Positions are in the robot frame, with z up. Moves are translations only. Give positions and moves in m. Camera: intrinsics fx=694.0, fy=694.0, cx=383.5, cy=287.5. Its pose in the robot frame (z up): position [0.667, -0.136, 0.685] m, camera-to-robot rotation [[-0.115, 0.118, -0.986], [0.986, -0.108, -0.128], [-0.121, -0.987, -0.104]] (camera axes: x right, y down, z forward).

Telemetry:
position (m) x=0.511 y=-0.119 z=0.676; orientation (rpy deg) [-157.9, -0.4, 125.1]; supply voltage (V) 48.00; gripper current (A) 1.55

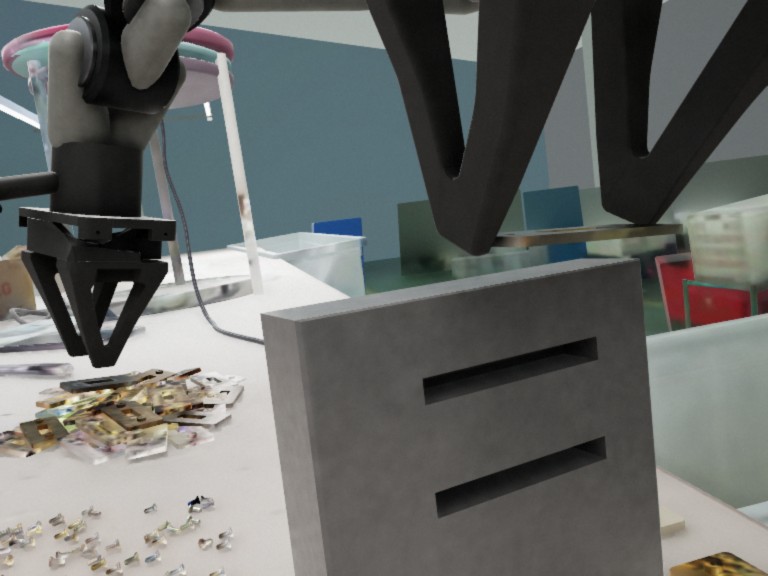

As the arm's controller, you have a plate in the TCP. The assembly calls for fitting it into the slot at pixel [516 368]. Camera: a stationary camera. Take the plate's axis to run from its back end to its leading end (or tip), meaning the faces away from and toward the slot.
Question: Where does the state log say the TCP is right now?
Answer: x=0.511 y=-0.119 z=0.676
